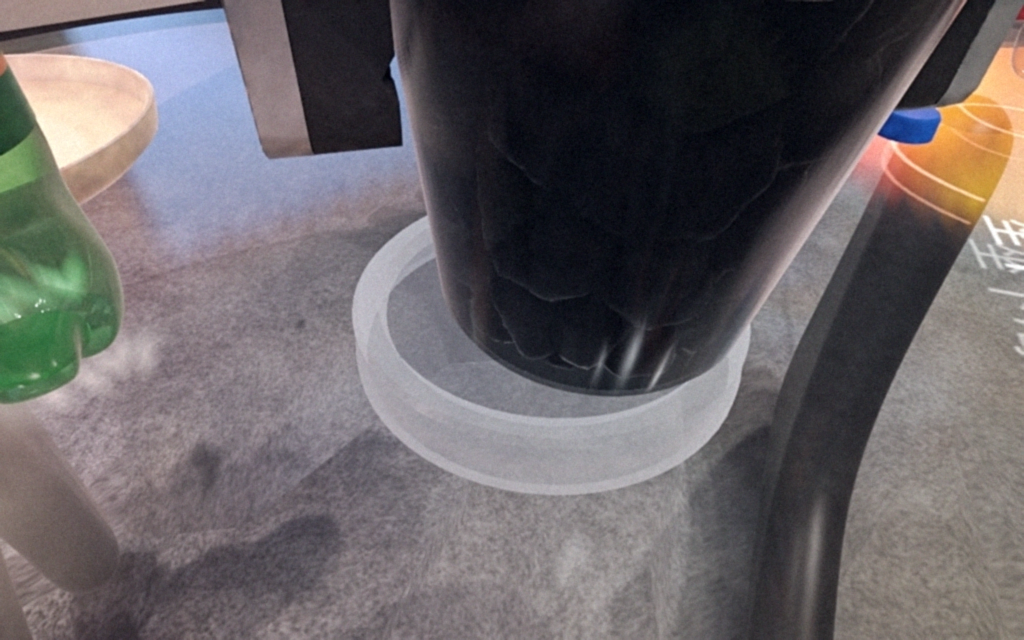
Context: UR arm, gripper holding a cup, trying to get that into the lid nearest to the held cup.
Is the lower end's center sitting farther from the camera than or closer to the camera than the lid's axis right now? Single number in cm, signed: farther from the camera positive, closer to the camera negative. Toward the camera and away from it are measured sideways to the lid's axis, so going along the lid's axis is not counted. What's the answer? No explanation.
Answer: -0.16

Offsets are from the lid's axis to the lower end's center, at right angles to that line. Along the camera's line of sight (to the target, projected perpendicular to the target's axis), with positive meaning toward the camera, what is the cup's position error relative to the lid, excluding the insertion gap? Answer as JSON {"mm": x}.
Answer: {"mm": 1.6}

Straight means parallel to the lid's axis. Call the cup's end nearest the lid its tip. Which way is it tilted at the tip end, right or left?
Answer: left

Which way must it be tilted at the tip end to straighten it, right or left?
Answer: right

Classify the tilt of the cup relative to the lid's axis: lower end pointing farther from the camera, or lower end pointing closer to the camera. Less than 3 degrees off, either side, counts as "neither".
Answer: farther

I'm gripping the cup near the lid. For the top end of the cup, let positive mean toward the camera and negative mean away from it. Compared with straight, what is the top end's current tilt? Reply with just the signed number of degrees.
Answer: 3.6
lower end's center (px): (590, 281)
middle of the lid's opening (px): (549, 285)
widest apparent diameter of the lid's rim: 344 px
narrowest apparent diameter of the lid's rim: 216 px
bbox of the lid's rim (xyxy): [378, 200, 722, 417]
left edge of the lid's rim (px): (385, 270)
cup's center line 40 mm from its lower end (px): (637, 38)
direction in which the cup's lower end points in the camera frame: [-0.05, 0.70, 0.71]
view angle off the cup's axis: 49.3 degrees
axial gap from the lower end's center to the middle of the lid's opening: 0.29 cm
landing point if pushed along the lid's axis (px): (589, 294)
